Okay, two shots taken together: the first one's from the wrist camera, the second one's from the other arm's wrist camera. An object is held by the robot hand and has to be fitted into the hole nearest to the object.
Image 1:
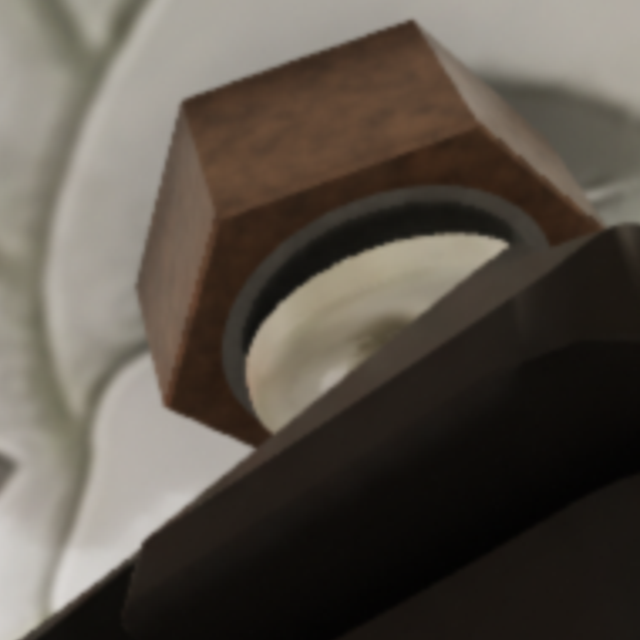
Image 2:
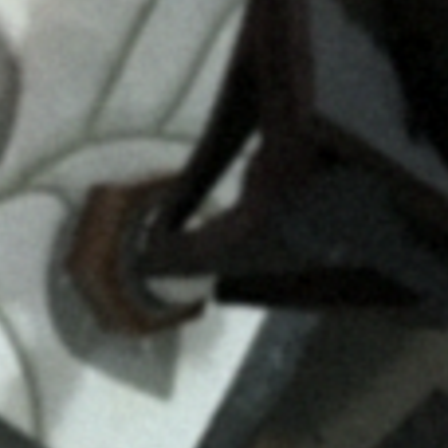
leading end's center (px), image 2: (183, 245)
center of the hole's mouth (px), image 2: (167, 254)
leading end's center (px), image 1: (397, 333)
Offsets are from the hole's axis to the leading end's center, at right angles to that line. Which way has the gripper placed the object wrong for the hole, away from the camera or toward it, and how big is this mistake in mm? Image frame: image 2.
Away from the camera, 2.1 mm.
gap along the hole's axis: 4.3 mm
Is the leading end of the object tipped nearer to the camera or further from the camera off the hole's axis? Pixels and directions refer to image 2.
further
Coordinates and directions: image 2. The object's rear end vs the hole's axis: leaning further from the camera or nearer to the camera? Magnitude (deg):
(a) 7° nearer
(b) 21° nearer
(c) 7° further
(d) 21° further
a
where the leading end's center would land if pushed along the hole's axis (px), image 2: (174, 244)
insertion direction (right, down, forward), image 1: [-0.36, -0.62, 0.70]
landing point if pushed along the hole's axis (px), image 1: (383, 303)
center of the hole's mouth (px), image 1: (394, 325)
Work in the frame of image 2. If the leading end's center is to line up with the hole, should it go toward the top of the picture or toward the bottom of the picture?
down
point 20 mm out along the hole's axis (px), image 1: (464, 478)
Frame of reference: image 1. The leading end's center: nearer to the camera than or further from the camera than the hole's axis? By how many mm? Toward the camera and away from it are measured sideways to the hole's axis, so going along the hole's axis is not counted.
nearer, 3.6 mm
